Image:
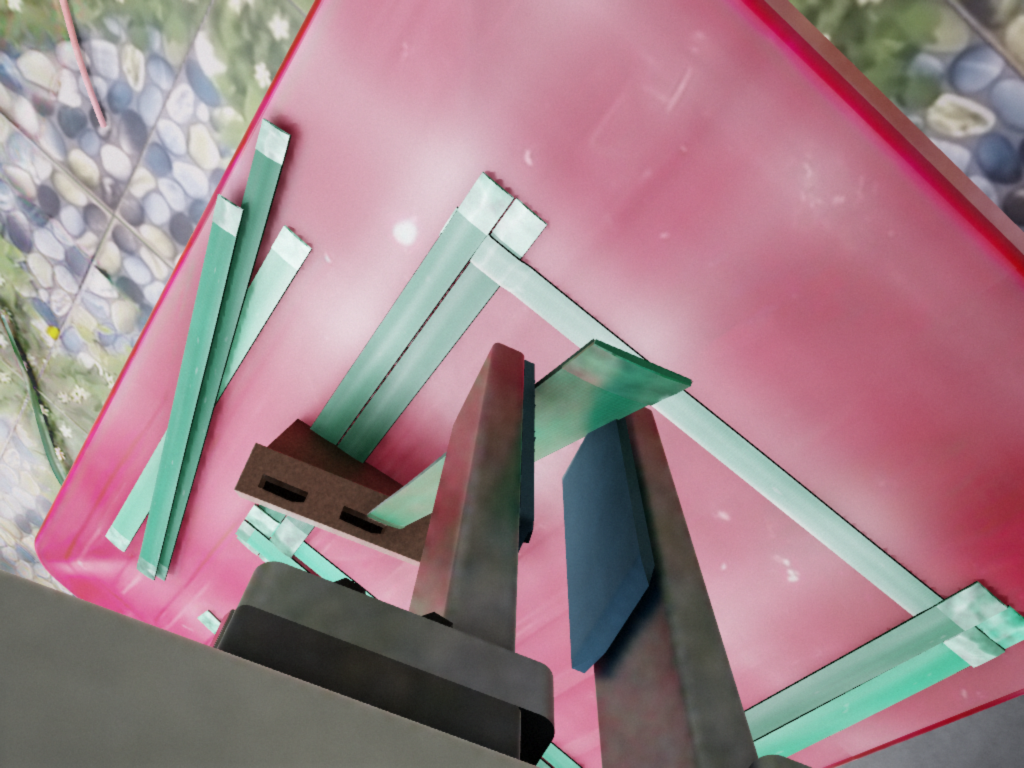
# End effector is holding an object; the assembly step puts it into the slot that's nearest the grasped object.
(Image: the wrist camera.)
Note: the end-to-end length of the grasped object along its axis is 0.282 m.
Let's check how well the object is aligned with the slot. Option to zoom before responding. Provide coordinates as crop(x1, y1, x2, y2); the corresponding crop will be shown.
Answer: crop(310, 440, 460, 590)
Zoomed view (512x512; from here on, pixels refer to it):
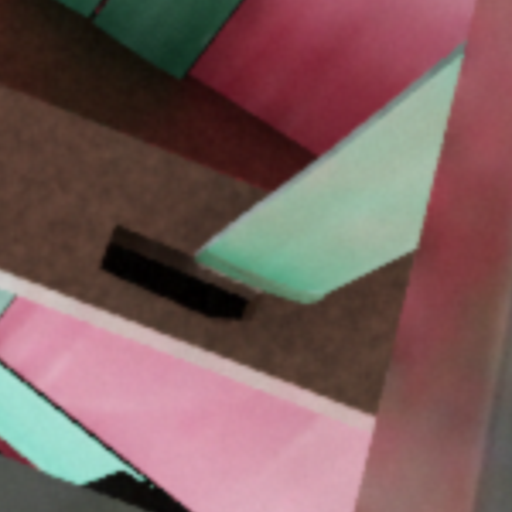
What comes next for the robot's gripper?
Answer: Tilt the object's tail end 2.8° to the left, pivoting on its leading end. Shift the object 8 mm to the left. Then slide it straight in.
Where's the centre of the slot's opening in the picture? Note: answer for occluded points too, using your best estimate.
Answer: (182, 279)
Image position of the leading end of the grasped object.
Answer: (252, 280)
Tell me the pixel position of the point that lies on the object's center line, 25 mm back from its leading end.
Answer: (279, 263)
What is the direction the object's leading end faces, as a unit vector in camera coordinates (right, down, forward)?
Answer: [-0.26, 0.22, 0.94]
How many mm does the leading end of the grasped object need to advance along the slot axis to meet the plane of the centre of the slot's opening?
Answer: Can't tell exactly when looking along the axis: about 0 to 25 mm. A look from the side would help.
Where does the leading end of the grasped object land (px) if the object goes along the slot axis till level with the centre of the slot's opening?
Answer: (248, 283)
